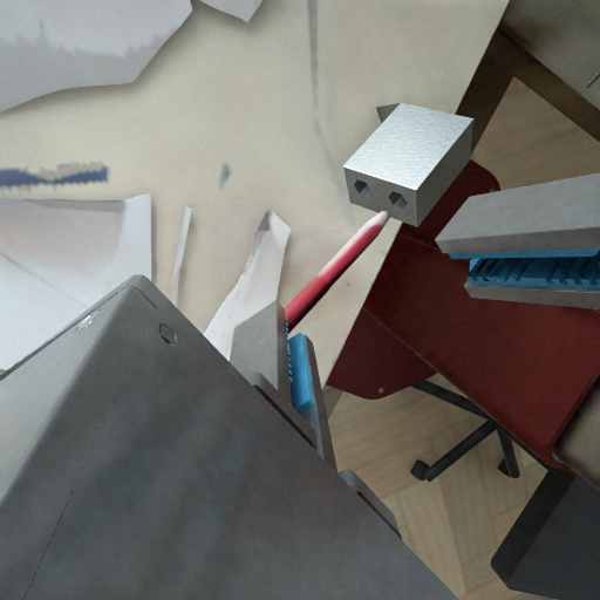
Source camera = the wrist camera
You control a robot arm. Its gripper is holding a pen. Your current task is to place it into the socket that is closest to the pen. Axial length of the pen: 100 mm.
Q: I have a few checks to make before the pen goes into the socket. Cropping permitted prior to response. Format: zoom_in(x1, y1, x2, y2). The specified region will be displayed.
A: zoom_in(340, 150, 460, 270)
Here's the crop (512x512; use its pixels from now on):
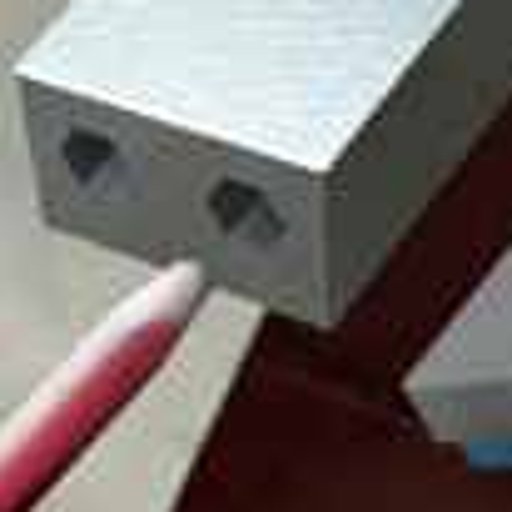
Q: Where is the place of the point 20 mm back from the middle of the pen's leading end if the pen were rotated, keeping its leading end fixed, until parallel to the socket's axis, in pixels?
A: (111, 383)
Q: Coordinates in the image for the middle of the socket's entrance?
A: (244, 214)
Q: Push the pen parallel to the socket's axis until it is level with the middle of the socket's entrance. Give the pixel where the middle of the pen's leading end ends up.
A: (247, 215)
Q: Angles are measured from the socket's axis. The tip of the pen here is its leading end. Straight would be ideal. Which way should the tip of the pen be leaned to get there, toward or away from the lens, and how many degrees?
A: Away from the lens, 2°
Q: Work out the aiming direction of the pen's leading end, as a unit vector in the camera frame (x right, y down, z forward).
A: [0.65, -0.69, 0.31]
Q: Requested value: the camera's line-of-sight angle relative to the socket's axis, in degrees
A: 53
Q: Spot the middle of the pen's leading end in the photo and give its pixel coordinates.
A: (206, 265)
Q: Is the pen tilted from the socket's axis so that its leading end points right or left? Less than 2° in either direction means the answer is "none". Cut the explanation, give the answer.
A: Right
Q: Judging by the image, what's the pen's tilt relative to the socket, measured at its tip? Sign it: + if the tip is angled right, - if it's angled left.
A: 3°
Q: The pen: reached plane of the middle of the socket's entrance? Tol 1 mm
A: No
